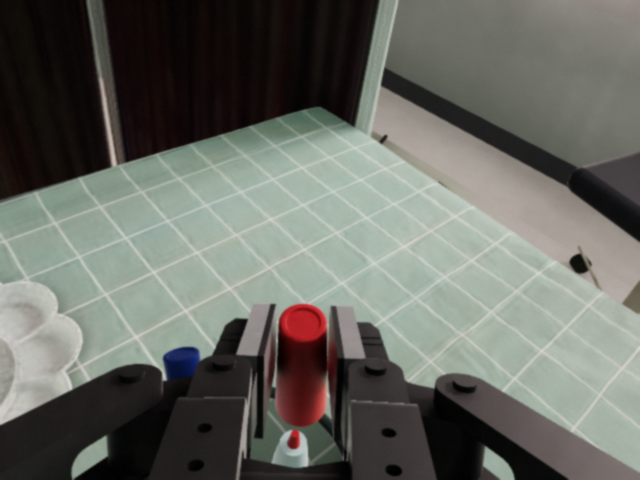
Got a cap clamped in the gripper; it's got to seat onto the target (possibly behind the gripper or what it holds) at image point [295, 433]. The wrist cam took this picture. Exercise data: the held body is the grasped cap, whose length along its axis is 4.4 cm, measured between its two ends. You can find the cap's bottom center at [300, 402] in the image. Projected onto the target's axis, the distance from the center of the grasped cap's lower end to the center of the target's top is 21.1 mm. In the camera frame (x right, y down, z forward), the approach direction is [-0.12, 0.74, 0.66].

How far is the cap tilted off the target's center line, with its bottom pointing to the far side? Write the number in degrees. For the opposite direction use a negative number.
3
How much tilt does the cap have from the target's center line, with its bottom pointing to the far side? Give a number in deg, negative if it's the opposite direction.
3
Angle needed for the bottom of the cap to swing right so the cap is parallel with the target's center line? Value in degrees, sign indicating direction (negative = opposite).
-4
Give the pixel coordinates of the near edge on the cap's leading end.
[296, 426]
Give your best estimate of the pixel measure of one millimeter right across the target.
2.8
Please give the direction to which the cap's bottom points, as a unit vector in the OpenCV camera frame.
[-0.04, 0.72, 0.69]
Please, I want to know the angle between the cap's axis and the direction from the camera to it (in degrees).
29°
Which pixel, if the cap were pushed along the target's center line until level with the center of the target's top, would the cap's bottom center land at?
[295, 433]
